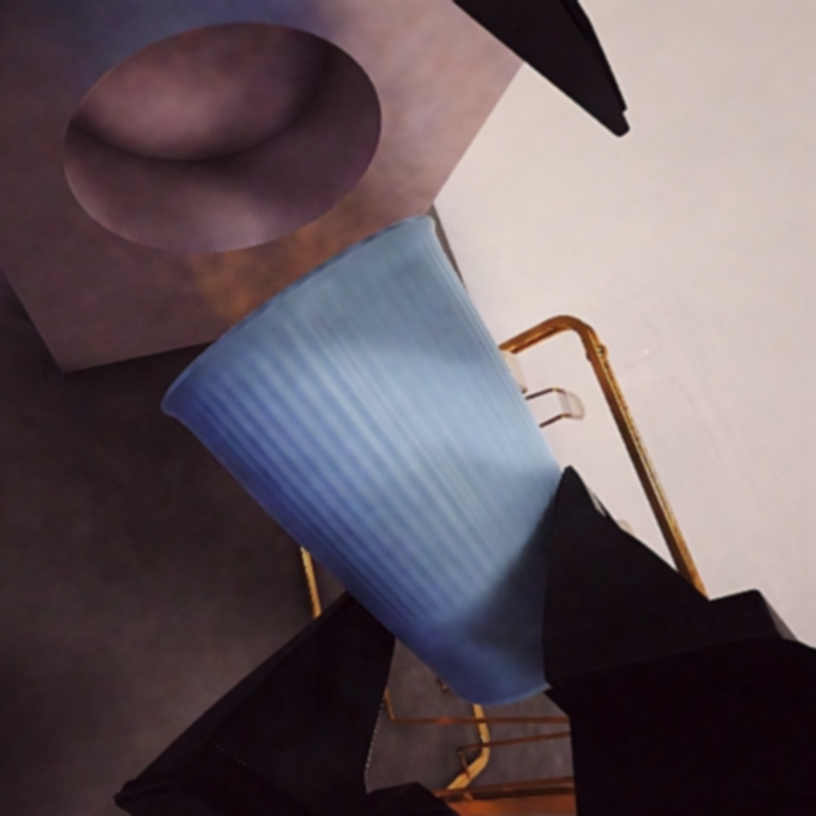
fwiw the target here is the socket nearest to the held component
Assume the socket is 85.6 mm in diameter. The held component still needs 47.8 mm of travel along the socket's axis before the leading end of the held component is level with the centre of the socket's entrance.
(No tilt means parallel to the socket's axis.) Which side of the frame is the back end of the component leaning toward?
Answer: Right
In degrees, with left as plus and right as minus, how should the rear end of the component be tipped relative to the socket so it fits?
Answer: +15.3°
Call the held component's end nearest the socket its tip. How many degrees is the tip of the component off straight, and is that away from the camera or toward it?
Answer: 13.0°, toward the camera
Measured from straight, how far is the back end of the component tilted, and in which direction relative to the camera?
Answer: 13.0°, away from the camera
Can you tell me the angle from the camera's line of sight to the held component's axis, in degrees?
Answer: 81.7°
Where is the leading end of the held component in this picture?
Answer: (302, 315)
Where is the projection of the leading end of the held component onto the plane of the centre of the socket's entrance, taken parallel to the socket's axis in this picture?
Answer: (243, 164)
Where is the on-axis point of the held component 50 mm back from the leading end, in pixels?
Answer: (410, 463)
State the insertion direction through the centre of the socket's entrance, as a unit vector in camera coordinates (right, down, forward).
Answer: [-0.38, -0.92, 0.14]
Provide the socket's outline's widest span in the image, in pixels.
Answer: 322 px
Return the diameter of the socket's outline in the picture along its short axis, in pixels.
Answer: 224 px
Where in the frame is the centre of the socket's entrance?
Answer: (240, 166)
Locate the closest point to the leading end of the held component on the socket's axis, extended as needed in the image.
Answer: (298, 316)
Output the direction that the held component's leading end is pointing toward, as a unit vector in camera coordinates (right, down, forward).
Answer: [-0.58, -0.80, -0.11]
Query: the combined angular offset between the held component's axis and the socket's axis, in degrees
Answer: 20.0°
